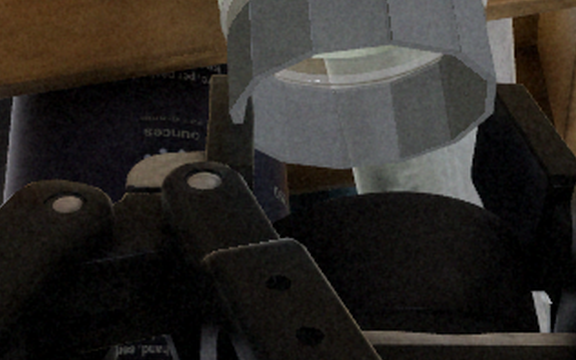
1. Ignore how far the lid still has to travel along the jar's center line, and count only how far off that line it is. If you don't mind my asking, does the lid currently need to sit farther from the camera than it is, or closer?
closer
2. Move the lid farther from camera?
No
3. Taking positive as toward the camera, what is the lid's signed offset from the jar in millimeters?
-20.3 mm
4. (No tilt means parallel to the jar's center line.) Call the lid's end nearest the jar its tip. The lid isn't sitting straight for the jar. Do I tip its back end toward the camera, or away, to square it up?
Away
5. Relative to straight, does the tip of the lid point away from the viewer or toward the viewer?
away
